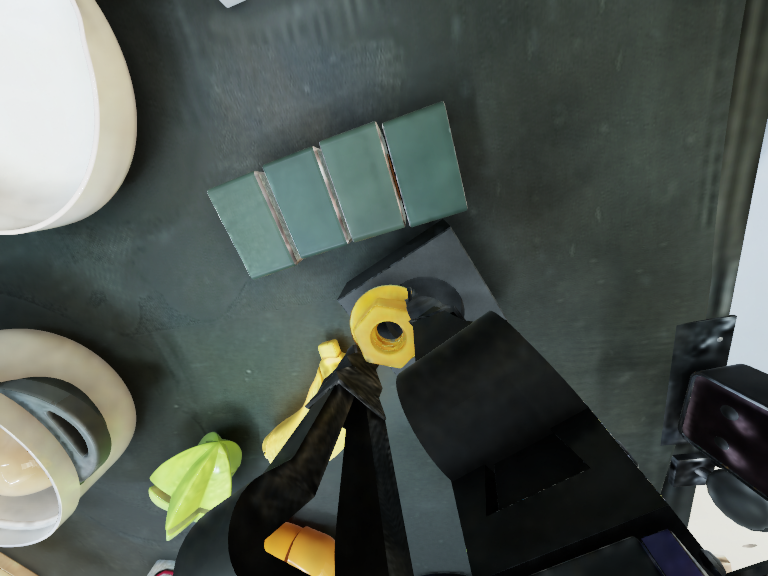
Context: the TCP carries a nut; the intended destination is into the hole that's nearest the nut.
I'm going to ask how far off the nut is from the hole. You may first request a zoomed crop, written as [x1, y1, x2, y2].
[310, 210, 540, 440]
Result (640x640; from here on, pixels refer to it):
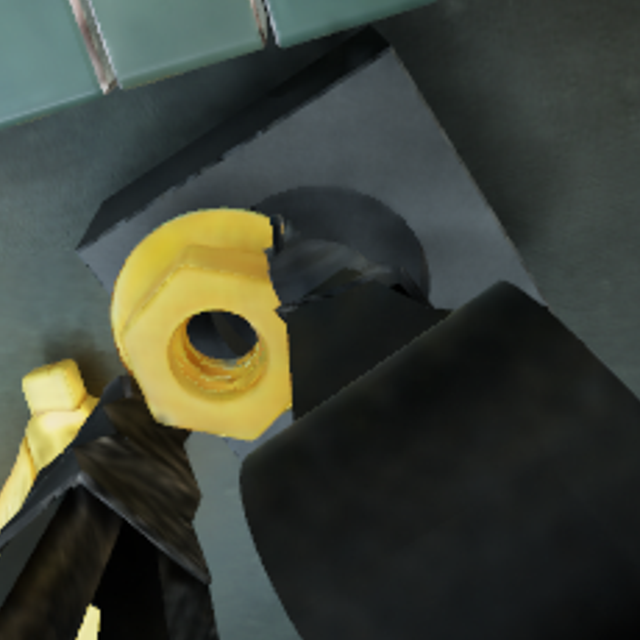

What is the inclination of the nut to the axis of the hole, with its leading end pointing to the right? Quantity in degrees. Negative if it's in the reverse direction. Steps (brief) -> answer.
Leading end at (225, 319)
10 mm back along its center line: (219, 348)
If it were straight, that would be at (222, 352)
The difference has a component of 2.7 px to the left
At about 7.26 px/mm, that's 2.7 / 7.26 = 0.4 mm
Its back end leans asin(0.4 / 10) = 2° that way, so its leading end points to the right
=> 2

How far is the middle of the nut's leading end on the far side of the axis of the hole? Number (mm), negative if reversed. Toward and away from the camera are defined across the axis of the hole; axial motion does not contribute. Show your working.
Leading end at (225, 319), hole at (317, 291)
Gap along the axis ≈ 12.5 mm
Pushed straight in, it lands at (228, 283)
Its miss has a component of 9.7 px nearer to the camera
Scale that way ≈ 5.57 px/mm
Offset = 9.7 / 5.57 = 1.7 mm
=> -1.7

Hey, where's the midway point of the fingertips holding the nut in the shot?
(229, 332)

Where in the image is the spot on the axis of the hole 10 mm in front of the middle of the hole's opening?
(321, 319)

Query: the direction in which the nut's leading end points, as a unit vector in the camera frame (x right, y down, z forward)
[0.10, -0.28, 0.95]

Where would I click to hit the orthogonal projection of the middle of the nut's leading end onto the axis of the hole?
(323, 327)
